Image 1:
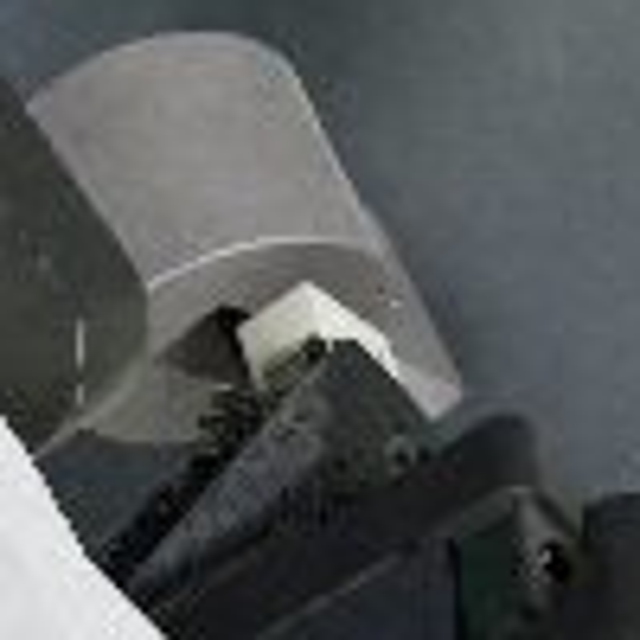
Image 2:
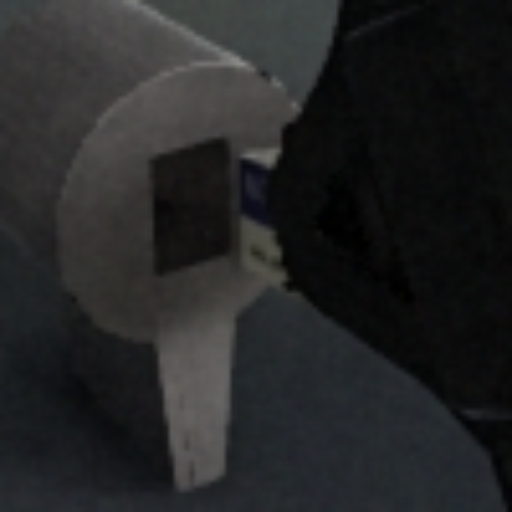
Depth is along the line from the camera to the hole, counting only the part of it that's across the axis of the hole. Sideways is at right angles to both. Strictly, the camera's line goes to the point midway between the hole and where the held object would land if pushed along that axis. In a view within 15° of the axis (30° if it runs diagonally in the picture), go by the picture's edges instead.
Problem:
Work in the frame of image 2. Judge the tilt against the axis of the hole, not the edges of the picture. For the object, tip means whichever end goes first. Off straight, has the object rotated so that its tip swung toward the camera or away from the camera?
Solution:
Away from the camera
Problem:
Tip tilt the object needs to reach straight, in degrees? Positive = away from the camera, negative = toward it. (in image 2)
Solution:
-7.5°
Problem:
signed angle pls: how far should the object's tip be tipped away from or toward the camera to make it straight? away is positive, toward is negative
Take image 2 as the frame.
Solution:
-7.5°
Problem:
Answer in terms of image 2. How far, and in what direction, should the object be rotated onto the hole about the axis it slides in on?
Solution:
6.1 degrees counterclockwise
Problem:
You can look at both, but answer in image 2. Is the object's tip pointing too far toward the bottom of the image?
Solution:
Yes
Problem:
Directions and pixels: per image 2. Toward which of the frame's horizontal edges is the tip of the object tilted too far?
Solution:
Toward the bottom edge
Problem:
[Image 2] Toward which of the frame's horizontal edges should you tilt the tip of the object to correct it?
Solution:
Toward the top edge
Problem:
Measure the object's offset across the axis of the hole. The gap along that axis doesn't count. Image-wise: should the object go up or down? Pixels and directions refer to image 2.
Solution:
Down
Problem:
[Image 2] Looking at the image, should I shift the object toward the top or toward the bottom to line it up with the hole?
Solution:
Shift it toward the bottom of the image.
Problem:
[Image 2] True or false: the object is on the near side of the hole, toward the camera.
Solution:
False
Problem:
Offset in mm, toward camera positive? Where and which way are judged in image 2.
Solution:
-8.0 mm
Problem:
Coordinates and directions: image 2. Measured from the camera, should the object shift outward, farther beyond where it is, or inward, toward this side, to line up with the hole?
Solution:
Inward
